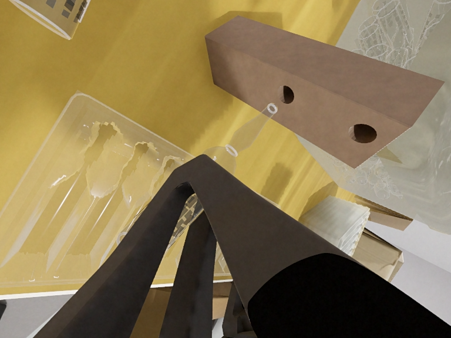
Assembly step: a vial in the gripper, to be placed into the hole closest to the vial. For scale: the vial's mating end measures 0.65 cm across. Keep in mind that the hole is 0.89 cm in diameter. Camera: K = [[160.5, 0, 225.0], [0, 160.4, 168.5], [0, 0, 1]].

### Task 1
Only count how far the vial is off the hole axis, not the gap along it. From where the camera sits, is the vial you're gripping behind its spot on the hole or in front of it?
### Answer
Behind
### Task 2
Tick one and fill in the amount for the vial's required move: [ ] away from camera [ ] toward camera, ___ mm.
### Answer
Toward camera, 3.9 mm
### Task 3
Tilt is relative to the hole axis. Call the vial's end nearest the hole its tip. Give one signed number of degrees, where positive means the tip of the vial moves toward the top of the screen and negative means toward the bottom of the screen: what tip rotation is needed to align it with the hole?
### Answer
-4
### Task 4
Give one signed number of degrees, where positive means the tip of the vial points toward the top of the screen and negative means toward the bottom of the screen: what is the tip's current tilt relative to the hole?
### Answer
4
